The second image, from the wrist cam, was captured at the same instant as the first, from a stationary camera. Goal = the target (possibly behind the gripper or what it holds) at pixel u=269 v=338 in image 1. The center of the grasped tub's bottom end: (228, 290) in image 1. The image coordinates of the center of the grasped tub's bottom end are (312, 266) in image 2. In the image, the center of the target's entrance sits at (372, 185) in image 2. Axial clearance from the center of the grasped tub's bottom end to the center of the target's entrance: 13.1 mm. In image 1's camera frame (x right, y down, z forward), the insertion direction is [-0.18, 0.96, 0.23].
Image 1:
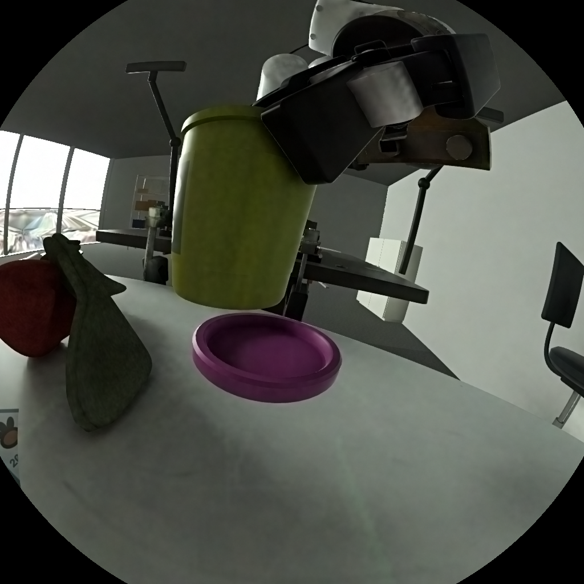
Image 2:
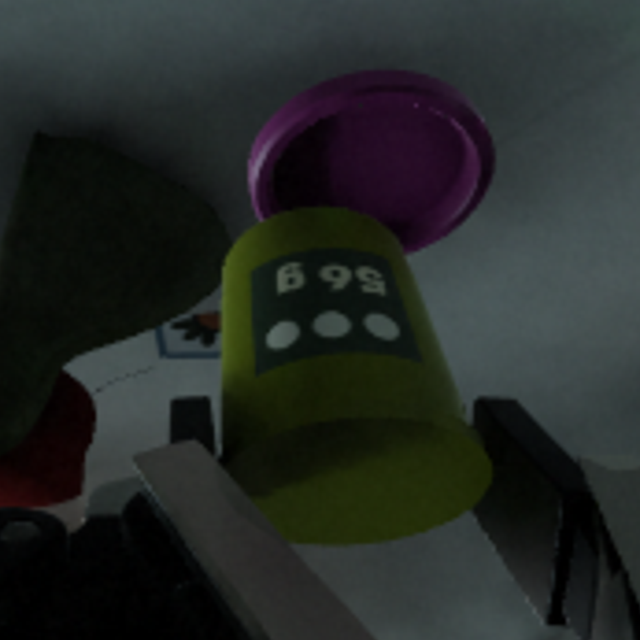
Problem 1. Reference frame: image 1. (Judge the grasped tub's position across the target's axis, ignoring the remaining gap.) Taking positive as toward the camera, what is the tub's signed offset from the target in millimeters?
-5 mm

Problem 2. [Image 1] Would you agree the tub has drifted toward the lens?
No
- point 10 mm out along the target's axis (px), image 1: (274, 310)
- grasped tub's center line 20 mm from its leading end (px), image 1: (235, 229)
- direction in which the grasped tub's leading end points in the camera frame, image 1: [-0.17, 0.96, 0.23]
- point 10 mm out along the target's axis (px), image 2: (379, 220)
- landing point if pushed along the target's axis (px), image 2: (306, 220)
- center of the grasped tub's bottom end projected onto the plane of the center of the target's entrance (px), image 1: (224, 327)

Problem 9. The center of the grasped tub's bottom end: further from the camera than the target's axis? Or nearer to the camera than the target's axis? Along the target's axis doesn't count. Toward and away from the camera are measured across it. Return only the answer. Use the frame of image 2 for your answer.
further

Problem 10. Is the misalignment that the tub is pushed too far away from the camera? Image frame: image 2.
Yes
